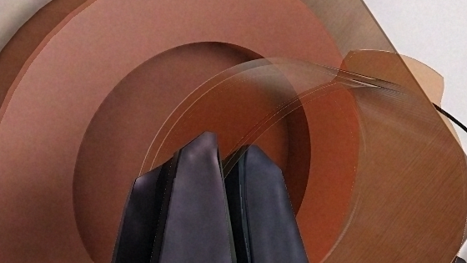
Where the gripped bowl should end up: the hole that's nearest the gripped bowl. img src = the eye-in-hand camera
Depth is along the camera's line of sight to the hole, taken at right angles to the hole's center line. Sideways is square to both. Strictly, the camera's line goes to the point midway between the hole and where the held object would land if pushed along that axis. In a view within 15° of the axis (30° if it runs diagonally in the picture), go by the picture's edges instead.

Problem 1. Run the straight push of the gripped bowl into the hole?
No. Swing the gripped bowl's rear end 6 degrees up in the image, pivoting on its leading end. Move the gripped bowl 4 mm down in the image and 6 mm towards the camera. Then push it straight in.
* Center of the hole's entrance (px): x=205, y=174
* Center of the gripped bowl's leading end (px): x=261, y=187
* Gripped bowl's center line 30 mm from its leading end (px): x=320, y=231
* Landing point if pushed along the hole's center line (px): x=226, y=169
